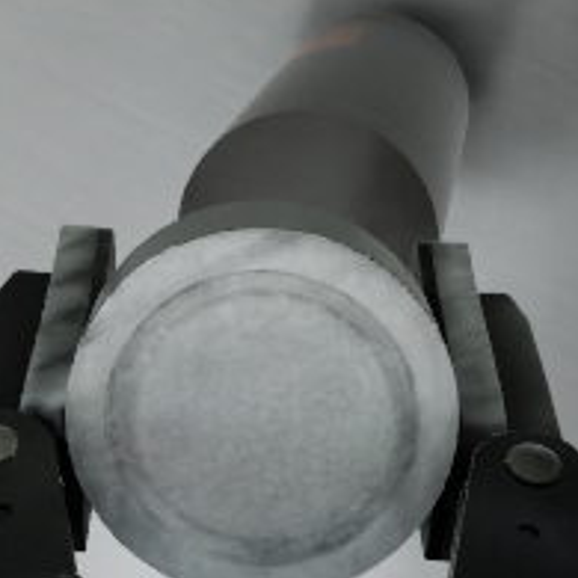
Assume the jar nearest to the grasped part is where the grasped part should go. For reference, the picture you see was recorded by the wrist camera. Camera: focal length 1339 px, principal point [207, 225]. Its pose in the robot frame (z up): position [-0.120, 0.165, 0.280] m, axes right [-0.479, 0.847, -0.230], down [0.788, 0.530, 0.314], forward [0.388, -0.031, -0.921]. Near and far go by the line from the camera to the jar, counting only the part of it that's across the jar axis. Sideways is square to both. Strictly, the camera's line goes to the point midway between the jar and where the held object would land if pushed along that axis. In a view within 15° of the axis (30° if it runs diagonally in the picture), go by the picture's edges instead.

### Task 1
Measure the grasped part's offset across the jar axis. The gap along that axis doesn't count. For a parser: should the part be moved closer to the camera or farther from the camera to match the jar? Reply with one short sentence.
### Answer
It should be moved farther from the camera.
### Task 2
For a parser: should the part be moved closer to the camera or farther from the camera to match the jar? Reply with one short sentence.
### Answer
It should be moved farther from the camera.
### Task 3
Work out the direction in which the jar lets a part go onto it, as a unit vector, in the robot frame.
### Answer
[0.00, 0.00, -1.00]
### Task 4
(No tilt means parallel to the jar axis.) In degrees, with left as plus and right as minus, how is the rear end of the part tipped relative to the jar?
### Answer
-9°
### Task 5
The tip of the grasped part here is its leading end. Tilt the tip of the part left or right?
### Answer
Right
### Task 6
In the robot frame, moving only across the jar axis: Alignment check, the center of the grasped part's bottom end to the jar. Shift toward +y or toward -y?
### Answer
-y
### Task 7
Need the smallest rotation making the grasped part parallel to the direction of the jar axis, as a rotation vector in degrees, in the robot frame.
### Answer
[8, 10, 0]
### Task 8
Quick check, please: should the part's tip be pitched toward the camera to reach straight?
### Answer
Yes
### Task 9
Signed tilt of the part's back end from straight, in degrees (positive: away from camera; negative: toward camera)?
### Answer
-9°
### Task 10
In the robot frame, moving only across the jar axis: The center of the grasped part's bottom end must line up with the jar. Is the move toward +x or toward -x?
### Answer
+x
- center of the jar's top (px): [305, 239]
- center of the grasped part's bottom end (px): [260, 377]
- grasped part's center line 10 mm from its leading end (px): [261, 411]
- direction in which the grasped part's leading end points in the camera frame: [0.03, -0.25, 0.97]
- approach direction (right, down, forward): [0.23, -0.31, 0.92]
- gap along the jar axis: 5.70 cm
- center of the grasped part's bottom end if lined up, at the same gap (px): [223, 403]
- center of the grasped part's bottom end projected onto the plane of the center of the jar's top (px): [333, 219]
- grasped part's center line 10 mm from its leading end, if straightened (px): [242, 417]
